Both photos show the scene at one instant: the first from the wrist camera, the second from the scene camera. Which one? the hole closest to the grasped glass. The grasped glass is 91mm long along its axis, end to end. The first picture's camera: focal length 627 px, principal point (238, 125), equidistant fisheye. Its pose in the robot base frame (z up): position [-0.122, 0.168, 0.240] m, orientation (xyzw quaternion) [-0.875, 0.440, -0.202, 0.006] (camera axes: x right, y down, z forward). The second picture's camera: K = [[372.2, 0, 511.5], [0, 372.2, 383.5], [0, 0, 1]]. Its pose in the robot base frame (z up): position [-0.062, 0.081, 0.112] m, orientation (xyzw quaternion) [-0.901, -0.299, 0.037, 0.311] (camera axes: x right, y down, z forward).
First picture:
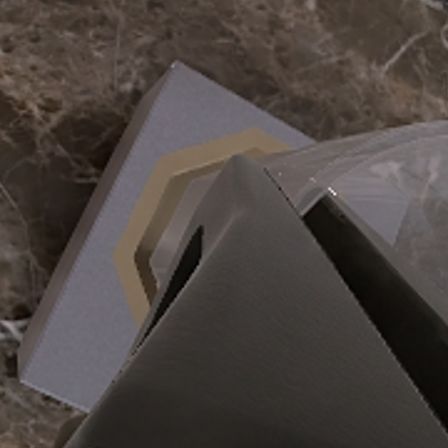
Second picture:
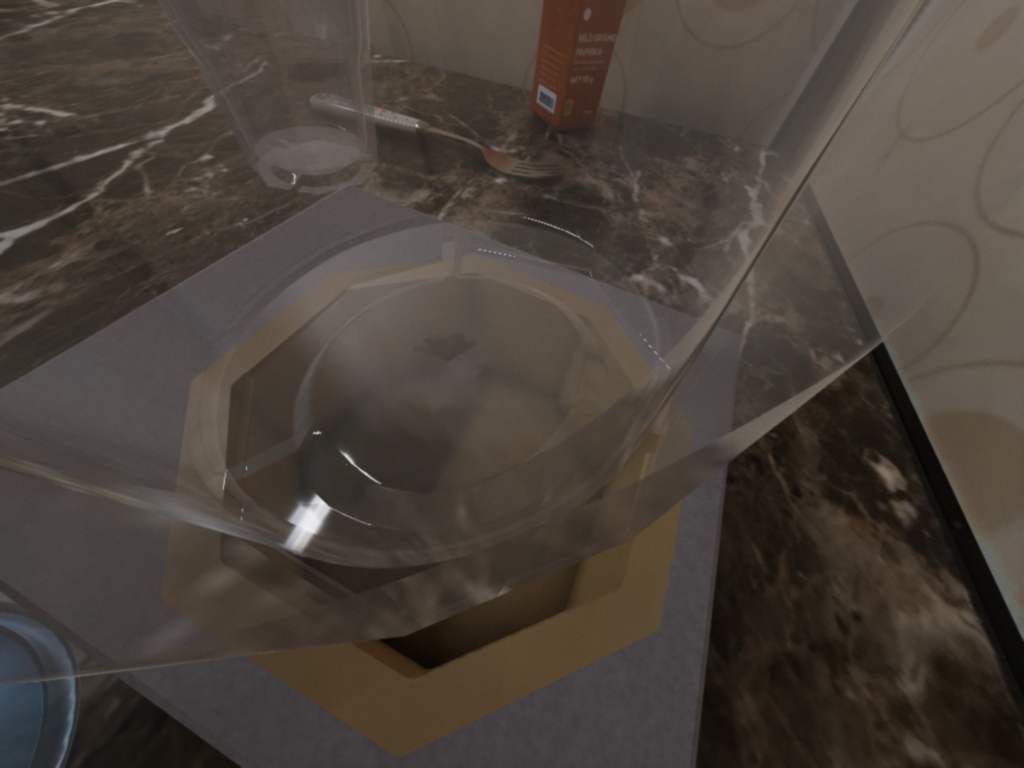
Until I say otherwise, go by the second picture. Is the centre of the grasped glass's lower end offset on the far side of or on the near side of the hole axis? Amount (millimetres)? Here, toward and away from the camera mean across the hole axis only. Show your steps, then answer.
The second picture: leading end at (451, 374), hole at (454, 407)
The first picture: leading end at (259, 265), hole at (250, 263)
Let g be the gap along the axis, d the offset away from the second picture's camera, and s the offset to the right in the second picture
s ≈ -0.4 mm
In the second picture it looks 5.0 mm out along the axis: 0.53 g + 0.85 d + 0.01 s = 5.0
In the first picture it looks 2.9 mm out along the axis: 0.37 g - 0.92 d - 0.14 s = 2.9
Solving: g = 8.8 mm, d = 0.4 mm
Answer: Far side, 0.4 mm

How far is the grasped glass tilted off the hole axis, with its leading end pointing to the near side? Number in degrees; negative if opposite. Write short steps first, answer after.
If it were straight, the grasped glass would be seen about 37° from end-on
It's seen about 41° from end-on
Its back end leans 41 - 37 = 4° to the far side, so its leading end points to the near side
Answer: 4
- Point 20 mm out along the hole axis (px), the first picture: (275, 264)
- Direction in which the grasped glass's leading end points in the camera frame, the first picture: [-0.31, 0.00, 0.95]
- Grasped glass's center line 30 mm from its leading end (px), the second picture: (386, 165)
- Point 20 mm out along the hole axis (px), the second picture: (453, 325)
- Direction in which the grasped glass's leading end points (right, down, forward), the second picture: [0.07, 0.61, 0.79]
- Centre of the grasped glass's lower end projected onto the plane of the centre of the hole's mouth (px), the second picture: (452, 405)
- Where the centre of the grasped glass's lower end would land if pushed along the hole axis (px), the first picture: (248, 264)
